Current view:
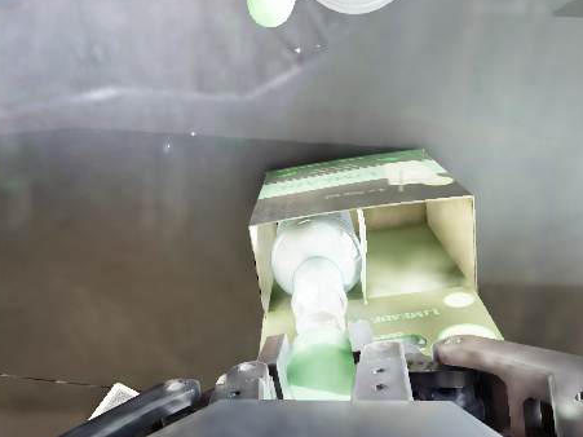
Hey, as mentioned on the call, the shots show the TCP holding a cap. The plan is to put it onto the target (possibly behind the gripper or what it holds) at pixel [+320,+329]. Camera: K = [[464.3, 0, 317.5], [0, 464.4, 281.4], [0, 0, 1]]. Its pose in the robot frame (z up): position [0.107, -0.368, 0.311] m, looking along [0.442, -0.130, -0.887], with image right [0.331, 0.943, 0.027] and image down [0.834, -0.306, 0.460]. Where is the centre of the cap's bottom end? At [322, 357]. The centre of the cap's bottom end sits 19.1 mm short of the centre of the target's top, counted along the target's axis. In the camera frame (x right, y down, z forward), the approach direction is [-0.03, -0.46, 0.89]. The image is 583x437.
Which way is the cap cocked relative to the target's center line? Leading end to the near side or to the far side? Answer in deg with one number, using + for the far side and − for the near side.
18

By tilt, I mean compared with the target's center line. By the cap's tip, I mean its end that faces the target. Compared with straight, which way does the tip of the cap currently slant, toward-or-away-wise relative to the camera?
Away from the camera

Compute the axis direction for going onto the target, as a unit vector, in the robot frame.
[0.00, 0.00, -1.00]

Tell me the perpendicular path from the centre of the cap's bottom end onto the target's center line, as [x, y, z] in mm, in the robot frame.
[-0.1, 0.1, 0.0]
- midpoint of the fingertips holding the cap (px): [321, 354]
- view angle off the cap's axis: 19°
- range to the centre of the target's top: 19.4 cm
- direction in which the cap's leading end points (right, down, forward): [0.00, -0.17, 0.99]
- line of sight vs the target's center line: 33°
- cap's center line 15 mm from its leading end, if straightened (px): [323, 383]
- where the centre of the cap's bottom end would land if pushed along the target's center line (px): [320, 329]
